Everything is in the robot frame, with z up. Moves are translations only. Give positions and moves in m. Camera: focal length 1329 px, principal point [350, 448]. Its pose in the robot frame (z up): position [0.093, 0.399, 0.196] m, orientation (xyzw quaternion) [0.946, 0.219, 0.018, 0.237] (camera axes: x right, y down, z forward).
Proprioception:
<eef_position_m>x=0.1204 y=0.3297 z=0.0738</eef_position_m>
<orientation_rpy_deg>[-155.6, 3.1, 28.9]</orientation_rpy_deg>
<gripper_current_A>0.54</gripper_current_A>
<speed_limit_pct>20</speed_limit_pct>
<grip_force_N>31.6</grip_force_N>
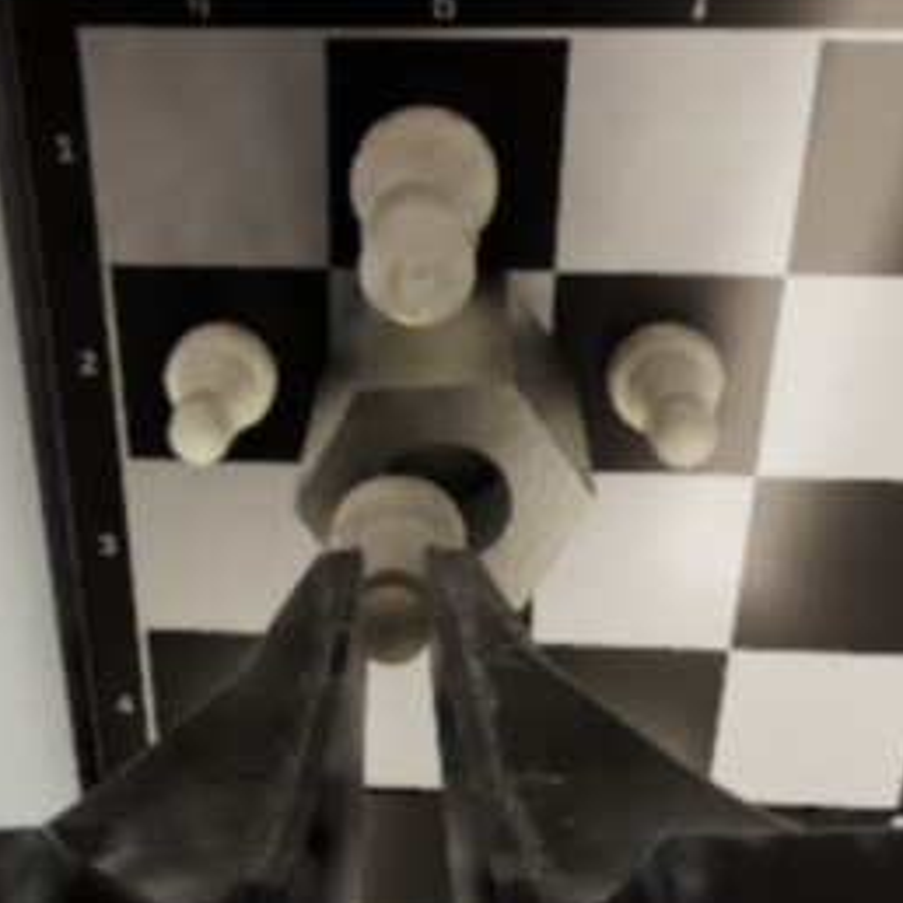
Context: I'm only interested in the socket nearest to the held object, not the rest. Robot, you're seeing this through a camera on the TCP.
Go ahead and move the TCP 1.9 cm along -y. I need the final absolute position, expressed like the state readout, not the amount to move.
x=0.1204 y=0.3107 z=0.0738
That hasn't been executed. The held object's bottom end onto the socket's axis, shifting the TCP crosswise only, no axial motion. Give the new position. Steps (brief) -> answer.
Now at x=0.1204 y=0.3297 z=0.0738
Move by x=0.0036 y=0.0045 z=0.0000
x: 0.1204 + 0.0036 = 0.1240
y: 0.3297 + 0.0045 = 0.3342
z: 0.0738 + 0.0000 = 0.0738
Answer: x=0.1240 y=0.3342 z=0.0738
